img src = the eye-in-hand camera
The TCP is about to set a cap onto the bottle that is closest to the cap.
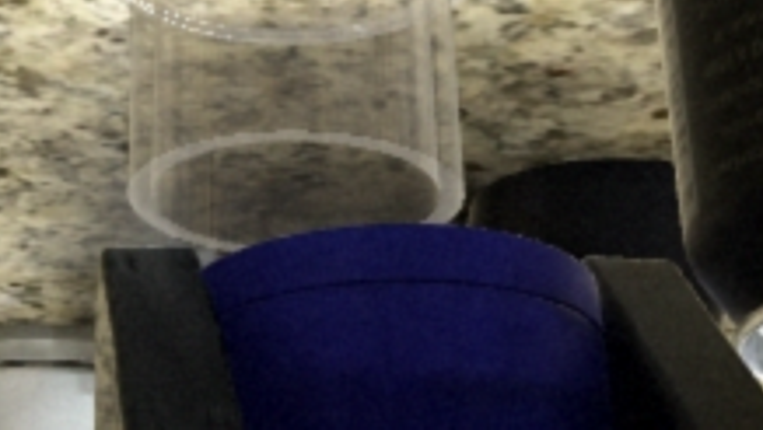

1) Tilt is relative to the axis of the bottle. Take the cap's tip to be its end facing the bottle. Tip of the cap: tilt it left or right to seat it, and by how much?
Right by 2°
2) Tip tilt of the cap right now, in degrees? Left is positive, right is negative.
+2°
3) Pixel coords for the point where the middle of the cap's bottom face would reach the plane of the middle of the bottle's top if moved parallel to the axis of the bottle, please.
(380, 188)
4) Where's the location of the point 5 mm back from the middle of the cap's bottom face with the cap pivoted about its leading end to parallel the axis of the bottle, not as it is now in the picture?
(388, 365)
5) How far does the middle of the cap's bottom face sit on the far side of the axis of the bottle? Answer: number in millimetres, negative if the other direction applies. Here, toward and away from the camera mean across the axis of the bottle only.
-1.8
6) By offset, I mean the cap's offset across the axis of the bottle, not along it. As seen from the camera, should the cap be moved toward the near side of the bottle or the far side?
far
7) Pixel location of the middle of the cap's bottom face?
(385, 297)
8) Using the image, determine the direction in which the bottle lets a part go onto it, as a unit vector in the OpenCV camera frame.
[0.06, -0.85, 0.53]
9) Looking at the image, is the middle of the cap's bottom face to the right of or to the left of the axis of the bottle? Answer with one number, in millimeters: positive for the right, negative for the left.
6.4
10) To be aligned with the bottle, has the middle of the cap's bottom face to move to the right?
no
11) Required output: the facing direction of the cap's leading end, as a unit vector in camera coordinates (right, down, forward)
[0.03, -0.85, 0.53]
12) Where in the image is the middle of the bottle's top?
(294, 197)
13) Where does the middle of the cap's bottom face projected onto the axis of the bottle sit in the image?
(296, 305)
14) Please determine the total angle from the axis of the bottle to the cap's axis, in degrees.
2
